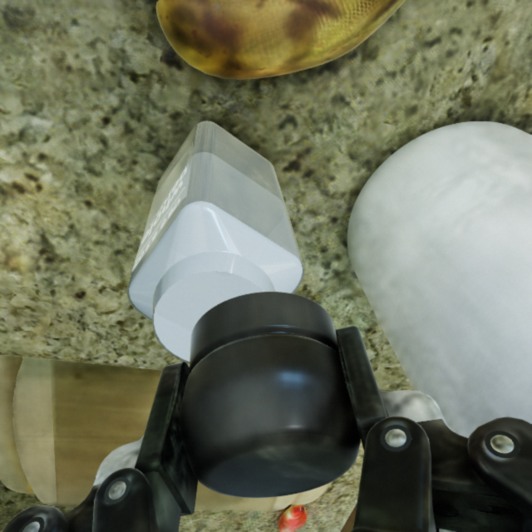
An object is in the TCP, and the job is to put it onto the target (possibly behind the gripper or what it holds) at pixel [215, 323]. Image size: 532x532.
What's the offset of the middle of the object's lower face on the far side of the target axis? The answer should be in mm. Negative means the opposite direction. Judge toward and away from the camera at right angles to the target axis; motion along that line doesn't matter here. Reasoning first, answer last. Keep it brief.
Leading end at (263, 337), target at (215, 323)
Gap along the axis ≈ 6.9 mm
Pushed straight on, it lands at (261, 324)
Its miss has a component of 3.8 px farther from the camera
Scale that way ≈ 2.28 px/mm
Offset = 3.8 / 2.28 = 1.7 mm
Answer: 1.7

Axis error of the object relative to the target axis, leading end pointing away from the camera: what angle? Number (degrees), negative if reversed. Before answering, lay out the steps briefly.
Leading end at (263, 337)
30 mm back along its center line: (273, 424)
If it were straight, that would be at (273, 410)
The difference has a component of 17.2 px farther from the camera
At about 2.38 px/mm, that's 17.2 / 2.38 = 7.2 mm
Its rear end leans asin(7.2 / 30) = 14° that way, so its leading end points closer to the camera
Answer: -14

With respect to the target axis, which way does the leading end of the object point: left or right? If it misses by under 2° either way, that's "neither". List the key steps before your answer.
Leading end at (263, 337)
30 mm back along its center line: (273, 424)
If it were straight, that would be at (273, 410)
The difference has a component of 0.1 px right
At about 3.58 px/mm, that's 0.1 / 3.58 = 0.0 mm
Its rear end leans asin(0.0 / 30) = 0° that way
Answer: neither
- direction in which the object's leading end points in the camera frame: [-0.10, -0.72, 0.69]
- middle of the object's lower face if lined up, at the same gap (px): (215, 337)
